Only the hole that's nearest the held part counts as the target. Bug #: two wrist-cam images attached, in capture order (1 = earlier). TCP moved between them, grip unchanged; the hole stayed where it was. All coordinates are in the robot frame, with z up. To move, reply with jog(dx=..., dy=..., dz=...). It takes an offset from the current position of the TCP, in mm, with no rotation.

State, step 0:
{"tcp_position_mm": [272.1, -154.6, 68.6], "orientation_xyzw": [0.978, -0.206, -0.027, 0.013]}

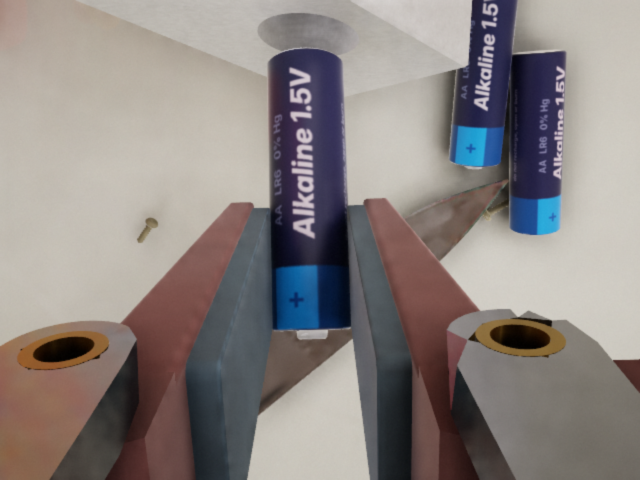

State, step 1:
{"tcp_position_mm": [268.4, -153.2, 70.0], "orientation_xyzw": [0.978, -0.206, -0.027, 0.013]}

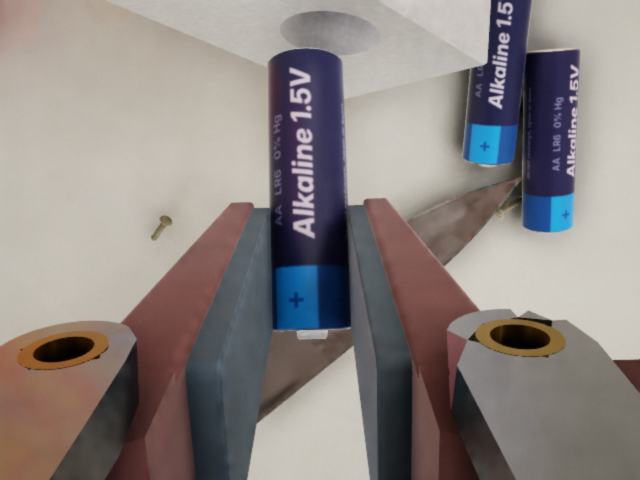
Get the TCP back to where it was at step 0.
jog(dx=3.7, dy=-1.4, dz=-1.4)
